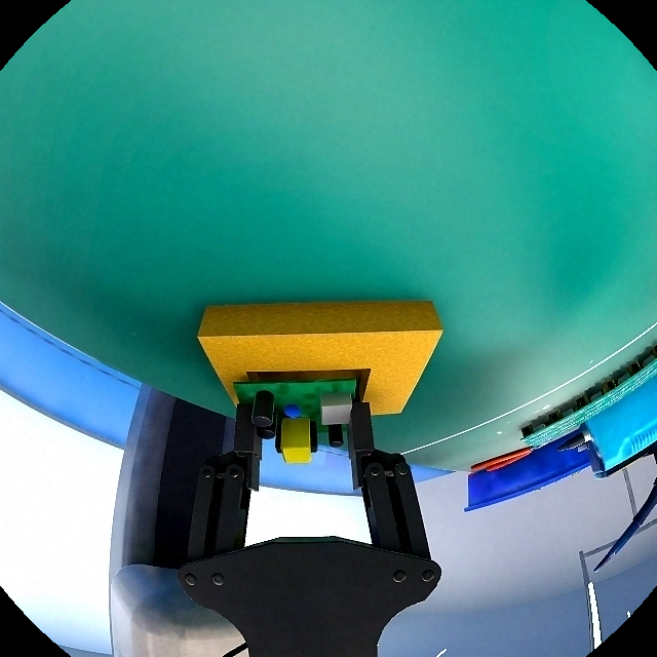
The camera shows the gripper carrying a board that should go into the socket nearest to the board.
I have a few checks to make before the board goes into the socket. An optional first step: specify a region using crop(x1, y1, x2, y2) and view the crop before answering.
crop(160, 300, 440, 580)
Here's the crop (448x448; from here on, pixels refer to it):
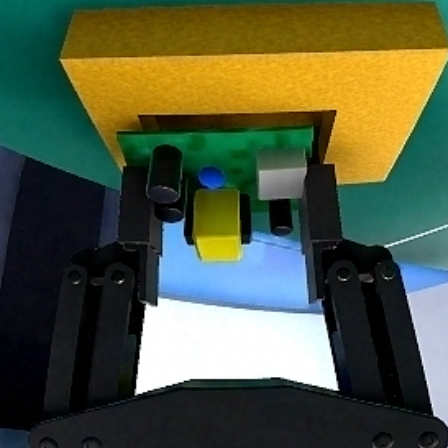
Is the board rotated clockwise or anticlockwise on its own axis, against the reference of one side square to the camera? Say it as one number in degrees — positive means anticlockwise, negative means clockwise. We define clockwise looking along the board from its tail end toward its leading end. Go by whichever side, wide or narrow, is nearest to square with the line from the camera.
+5
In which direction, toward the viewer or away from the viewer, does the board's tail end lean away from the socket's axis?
Toward
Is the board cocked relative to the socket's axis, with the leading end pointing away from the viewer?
Yes
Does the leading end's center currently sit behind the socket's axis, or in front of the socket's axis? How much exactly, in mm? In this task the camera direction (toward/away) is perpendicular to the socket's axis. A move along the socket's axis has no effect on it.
Behind, 1.5 mm
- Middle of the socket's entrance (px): (239, 148)
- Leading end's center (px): (219, 174)
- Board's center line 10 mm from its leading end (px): (218, 205)
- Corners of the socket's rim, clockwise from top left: (137, 114), (337, 109), (320, 172), (163, 176)
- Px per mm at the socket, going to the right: 3.7
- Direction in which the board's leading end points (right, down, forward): [-0.06, -0.60, 0.80]
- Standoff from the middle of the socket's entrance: 7.0 mm
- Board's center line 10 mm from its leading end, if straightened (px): (218, 208)
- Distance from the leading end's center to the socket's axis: 5.7 mm
